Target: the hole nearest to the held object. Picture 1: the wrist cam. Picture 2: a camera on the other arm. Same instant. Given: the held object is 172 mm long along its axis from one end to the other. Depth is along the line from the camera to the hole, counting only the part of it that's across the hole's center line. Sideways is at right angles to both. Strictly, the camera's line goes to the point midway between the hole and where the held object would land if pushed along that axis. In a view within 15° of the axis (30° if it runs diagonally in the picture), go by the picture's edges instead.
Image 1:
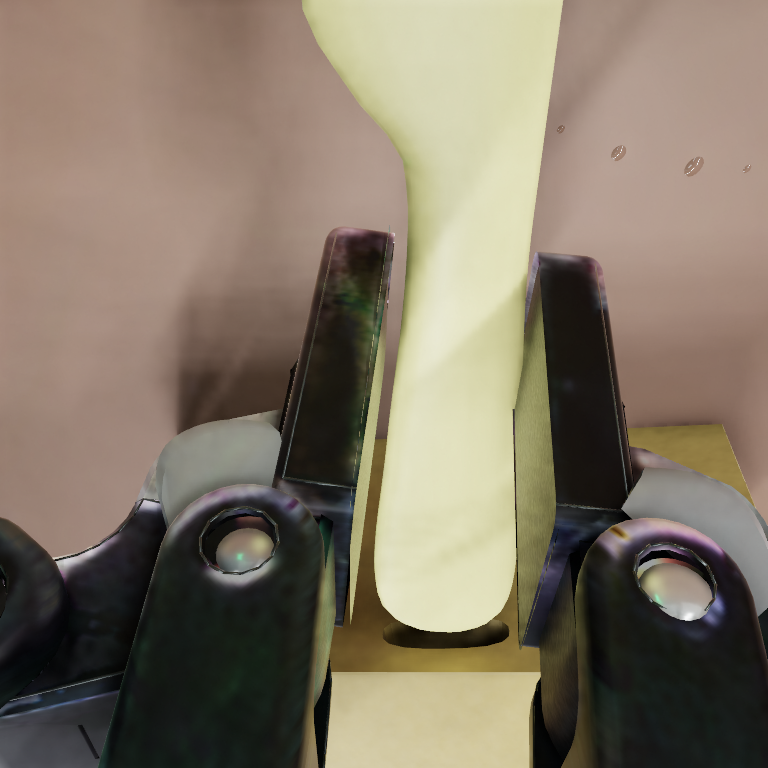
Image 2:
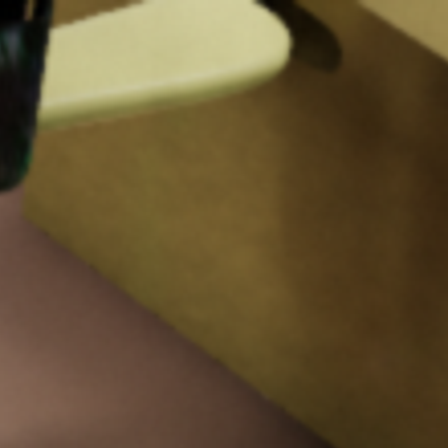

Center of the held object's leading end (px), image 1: [439, 625]
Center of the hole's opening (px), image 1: [445, 632]
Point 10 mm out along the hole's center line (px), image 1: [440, 597]
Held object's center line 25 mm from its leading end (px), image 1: [446, 547]
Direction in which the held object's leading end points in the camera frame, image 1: [0.00, 0.72, 0.70]
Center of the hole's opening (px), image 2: [289, 27]
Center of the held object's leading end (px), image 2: [275, 26]
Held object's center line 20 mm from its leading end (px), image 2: [180, 49]
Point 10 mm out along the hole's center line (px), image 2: [247, 52]
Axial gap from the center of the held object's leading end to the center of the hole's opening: 0.4 cm
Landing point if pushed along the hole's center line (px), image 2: [294, 15]
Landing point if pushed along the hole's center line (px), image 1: [441, 640]
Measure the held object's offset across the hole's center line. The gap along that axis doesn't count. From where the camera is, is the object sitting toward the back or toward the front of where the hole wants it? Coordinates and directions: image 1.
front
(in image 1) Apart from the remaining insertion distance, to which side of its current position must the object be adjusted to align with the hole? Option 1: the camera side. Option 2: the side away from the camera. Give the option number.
2
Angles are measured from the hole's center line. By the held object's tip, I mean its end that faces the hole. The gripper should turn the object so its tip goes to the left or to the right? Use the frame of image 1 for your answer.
So the tip goes to the right.
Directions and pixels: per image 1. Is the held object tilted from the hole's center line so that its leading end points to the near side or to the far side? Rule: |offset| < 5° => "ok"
Far side
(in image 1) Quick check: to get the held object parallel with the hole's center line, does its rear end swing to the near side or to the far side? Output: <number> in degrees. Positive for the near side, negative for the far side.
-9
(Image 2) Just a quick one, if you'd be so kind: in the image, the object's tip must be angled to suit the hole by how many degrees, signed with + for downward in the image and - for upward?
-11°
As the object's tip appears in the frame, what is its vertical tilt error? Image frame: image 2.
Tip tilted down
